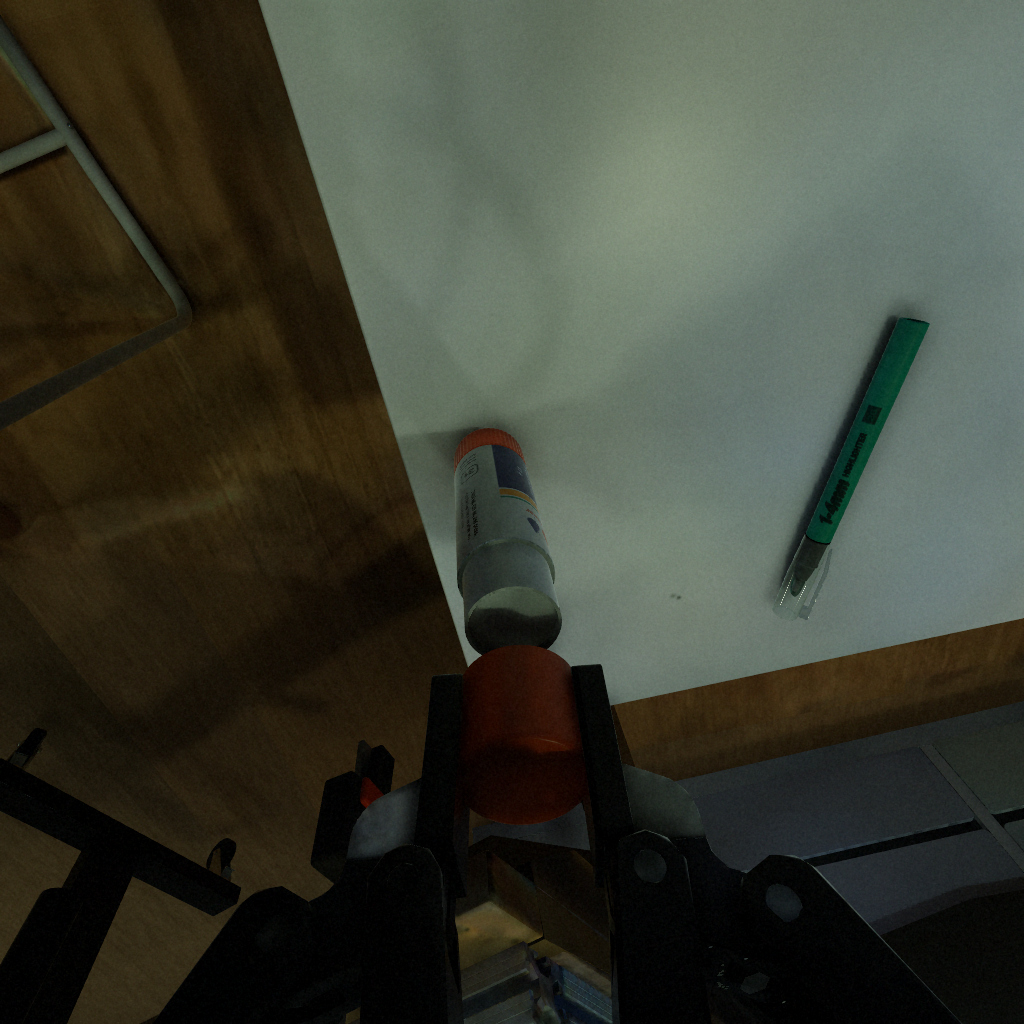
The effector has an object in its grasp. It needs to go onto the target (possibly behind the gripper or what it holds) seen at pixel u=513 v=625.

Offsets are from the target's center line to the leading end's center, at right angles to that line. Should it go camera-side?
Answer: Yes.
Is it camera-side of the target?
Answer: No.
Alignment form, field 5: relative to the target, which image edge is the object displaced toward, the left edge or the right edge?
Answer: Left edge
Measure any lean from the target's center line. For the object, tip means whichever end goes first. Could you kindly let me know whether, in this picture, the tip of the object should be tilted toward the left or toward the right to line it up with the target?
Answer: The tip should be tilted toward the left.
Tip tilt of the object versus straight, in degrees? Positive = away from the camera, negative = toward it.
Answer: +2°
